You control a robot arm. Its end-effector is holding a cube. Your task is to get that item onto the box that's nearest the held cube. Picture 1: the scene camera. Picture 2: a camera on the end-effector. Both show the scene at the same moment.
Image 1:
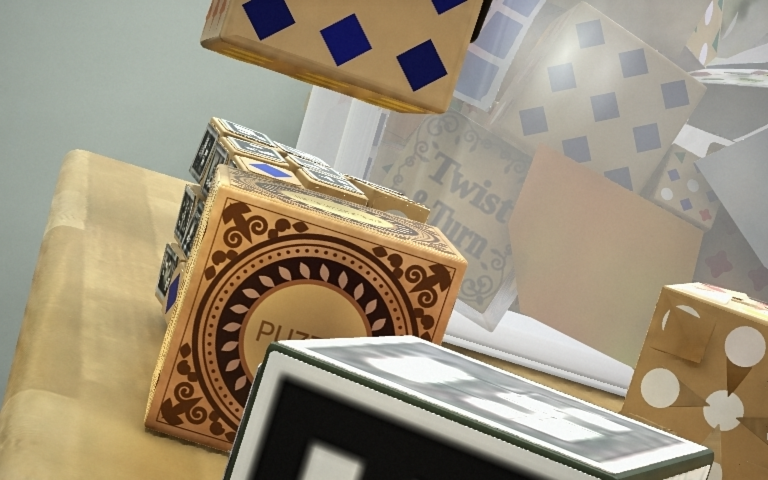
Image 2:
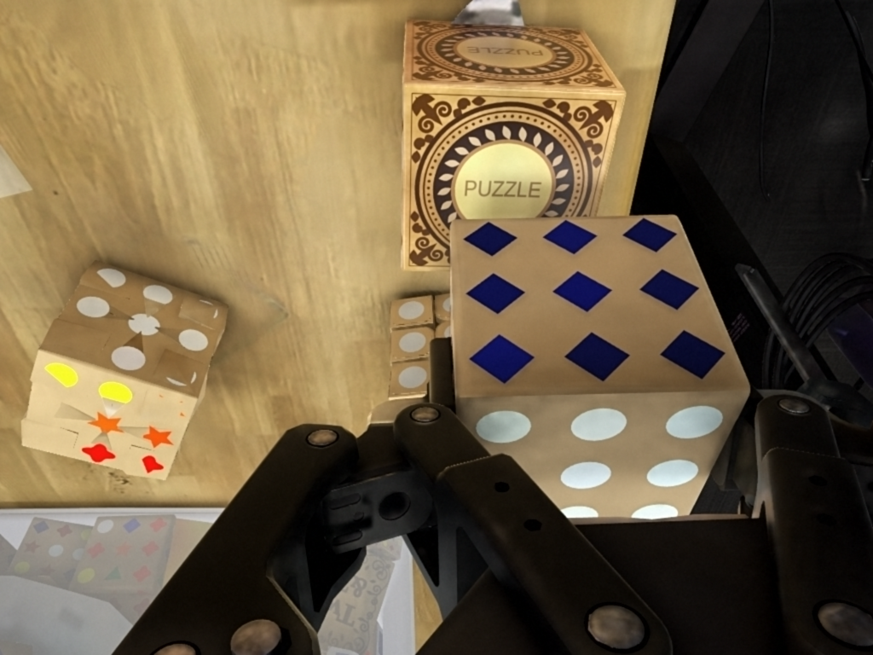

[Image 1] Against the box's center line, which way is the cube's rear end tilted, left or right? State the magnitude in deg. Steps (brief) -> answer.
Leading end at (316, 80)
10 mm back along its center line: (329, 41)
If it were straight, that would be at (328, 41)
The difference has a component of 0.2 px right
At about 4.16 px/mm, that's 0.2 / 4.16 = 0.0 mm
Its rear end leans asin(0.0 / 10) = 0° that way
Answer: 0 deg
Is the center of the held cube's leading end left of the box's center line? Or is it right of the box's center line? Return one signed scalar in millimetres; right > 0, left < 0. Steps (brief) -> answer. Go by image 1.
Leading end at (316, 80), box at (337, 207)
Gap along the axis ≈ 26.2 mm
Pushed straight on, it lands at (283, 184)
Its miss has a component of 57.6 px left
Scale that way ≈ 4.2 px/mm
Offset = 57.6 / 4.2 = 13.7 mm
Answer: -13.7
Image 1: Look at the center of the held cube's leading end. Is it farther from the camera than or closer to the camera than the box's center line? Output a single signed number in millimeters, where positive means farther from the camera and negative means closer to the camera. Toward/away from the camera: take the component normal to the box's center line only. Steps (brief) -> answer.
Image 1: leading end at (316, 80), box at (337, 207)
Image 2: leading end at (551, 296), box at (503, 190)
Let g be the gap along the axis, d the offset away from image 1's camera, and s the offset to the right in image 1
s ≈ -13.7 mm
In image 1 it looks 27.5 mm out along the axis: 1.0 g + 0.09 d = 27.5
In image 2 it looks 30.6 mm out along the axis: 0.51 g + 0.81 d - 0.31 s = 30.6
Solving: g = 26.0 mm, d = 16.1 mm
Answer: 16.1
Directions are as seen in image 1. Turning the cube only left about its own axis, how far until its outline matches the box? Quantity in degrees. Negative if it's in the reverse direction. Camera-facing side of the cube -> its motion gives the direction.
4
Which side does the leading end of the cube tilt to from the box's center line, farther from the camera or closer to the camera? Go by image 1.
Closer
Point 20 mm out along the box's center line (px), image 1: (362, 126)
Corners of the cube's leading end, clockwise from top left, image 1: (196, 47), (217, 41), (446, 117), (403, 115)
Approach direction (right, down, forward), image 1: [-0.30, 0.95, 0.10]
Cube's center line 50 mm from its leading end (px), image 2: (581, 451)
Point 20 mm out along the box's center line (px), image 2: (511, 228)
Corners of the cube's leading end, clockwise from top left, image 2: (449, 216), (677, 211), (634, 359), (450, 364)
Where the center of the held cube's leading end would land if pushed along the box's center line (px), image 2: (538, 242)
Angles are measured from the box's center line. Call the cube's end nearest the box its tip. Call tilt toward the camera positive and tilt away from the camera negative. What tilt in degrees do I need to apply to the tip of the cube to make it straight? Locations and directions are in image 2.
-5°
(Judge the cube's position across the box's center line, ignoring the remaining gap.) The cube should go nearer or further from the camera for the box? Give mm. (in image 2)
Nearer, 20.4 mm.
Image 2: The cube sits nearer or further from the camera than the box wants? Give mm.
Further, 20.4 mm.
